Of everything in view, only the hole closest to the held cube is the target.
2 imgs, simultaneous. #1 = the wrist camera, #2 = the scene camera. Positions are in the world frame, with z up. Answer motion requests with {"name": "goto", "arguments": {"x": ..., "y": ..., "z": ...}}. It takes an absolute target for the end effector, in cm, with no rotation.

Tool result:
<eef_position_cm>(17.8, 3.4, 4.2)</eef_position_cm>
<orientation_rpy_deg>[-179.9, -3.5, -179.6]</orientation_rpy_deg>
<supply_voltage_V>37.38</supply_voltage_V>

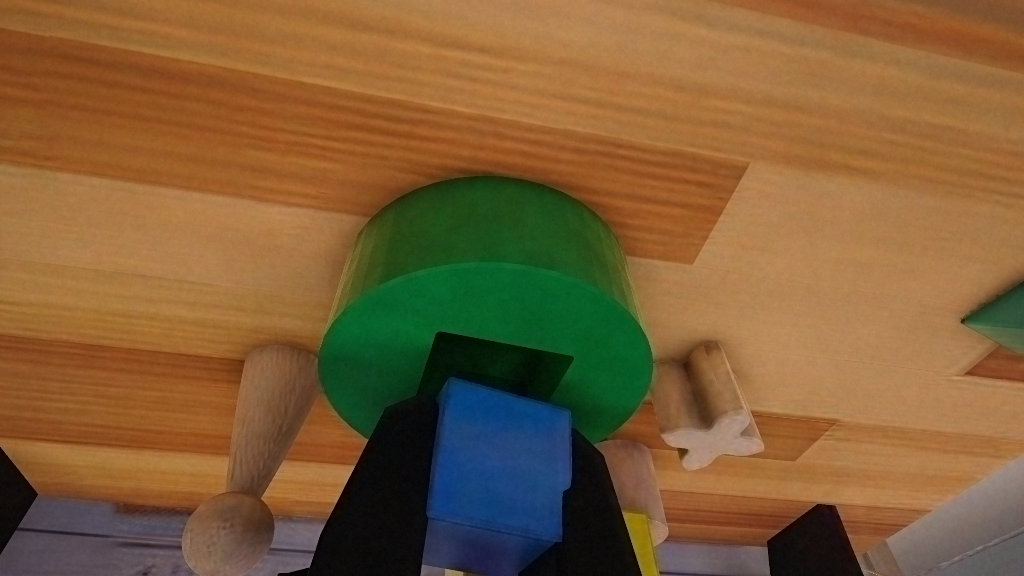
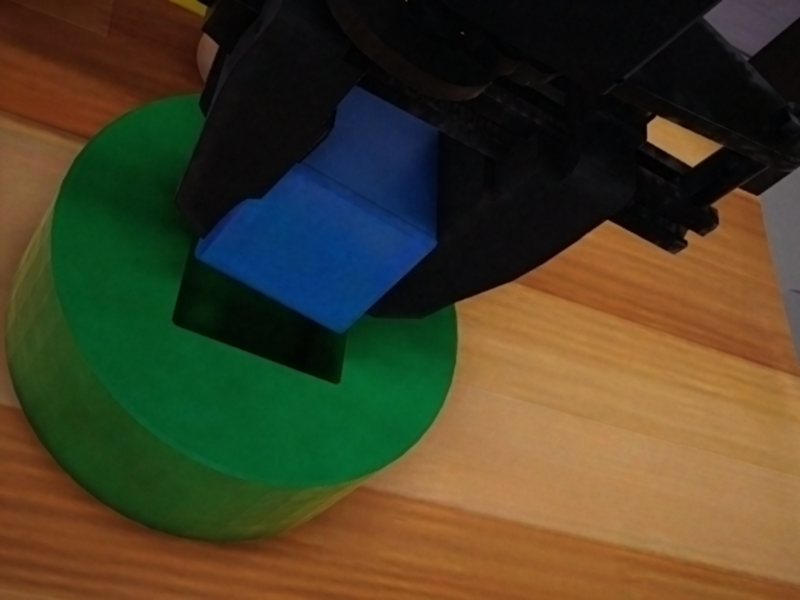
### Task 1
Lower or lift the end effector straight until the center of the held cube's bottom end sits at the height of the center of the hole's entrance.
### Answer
{"name": "goto", "arguments": {"x": 17.8, "y": 3.4, "z": 3.6}}
